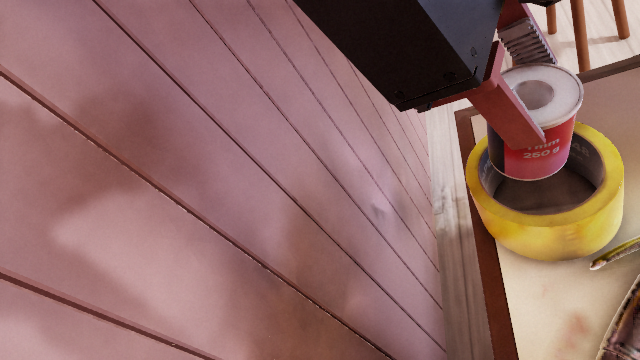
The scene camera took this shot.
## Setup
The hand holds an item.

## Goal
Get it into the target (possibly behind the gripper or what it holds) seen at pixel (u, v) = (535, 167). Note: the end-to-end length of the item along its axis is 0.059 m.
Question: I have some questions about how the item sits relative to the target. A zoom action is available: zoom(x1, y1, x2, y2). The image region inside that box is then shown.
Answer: zoom(360, 10, 640, 290)
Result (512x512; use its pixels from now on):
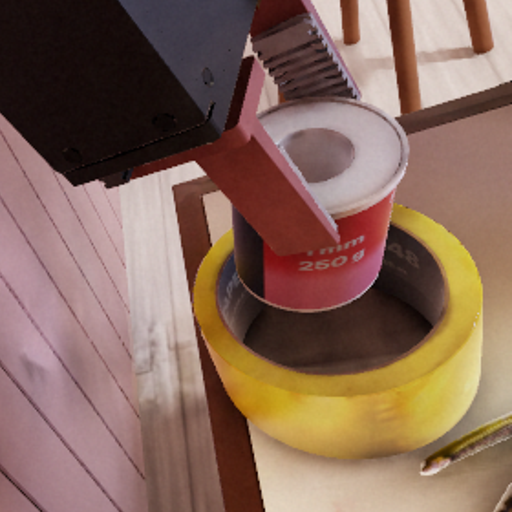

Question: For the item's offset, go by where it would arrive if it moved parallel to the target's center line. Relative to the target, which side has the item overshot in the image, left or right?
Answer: Left

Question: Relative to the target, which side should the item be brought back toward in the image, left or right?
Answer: Right

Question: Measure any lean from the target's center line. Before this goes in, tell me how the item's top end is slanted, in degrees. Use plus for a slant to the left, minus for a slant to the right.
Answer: -8.5°

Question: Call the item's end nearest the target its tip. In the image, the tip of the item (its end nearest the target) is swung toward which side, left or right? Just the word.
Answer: left

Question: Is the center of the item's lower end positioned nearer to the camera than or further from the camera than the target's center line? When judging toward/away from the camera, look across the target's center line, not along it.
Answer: further

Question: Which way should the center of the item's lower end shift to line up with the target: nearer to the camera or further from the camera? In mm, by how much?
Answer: 10 mm nearer

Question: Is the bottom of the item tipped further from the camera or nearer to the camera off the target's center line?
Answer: further

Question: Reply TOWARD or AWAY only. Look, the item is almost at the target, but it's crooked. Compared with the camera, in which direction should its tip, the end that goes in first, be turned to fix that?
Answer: TOWARD

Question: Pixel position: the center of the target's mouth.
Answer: [321, 287]

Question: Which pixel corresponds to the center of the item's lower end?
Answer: [305, 258]

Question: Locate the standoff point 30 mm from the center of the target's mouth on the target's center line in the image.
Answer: [310, 238]

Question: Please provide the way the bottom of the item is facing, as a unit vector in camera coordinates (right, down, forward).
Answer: [0.36, 0.55, 0.75]

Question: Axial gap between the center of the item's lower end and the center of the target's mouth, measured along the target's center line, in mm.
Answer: 7 mm

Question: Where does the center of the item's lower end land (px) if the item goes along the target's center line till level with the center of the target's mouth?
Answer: [308, 269]
